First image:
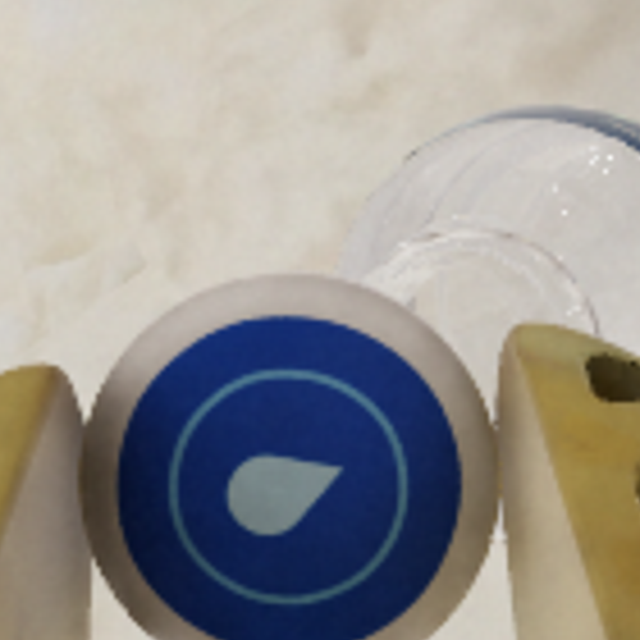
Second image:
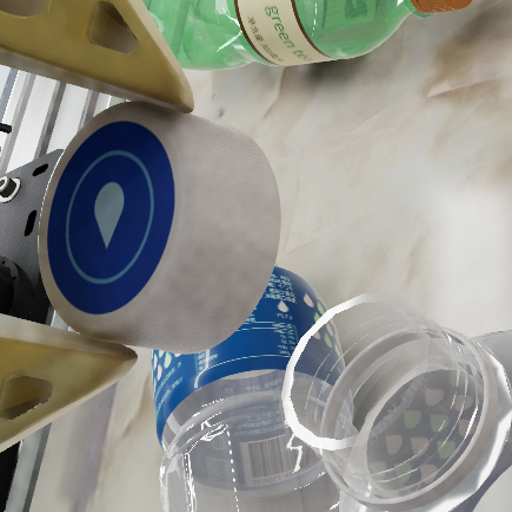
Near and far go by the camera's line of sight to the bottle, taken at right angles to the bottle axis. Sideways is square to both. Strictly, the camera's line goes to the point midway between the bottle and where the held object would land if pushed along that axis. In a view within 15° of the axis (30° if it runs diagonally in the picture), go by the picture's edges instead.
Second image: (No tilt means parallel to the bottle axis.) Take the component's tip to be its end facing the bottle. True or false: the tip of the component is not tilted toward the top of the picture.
False
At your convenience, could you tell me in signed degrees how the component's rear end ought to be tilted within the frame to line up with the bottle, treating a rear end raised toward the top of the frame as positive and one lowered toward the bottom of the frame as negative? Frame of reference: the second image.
+20°
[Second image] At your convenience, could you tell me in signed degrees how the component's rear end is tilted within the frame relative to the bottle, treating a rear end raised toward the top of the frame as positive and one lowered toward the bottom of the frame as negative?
-20°
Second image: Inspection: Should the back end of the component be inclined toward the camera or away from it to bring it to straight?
The back end should be inclined 10° away from the camera.
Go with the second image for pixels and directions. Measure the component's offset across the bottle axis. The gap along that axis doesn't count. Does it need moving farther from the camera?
No.
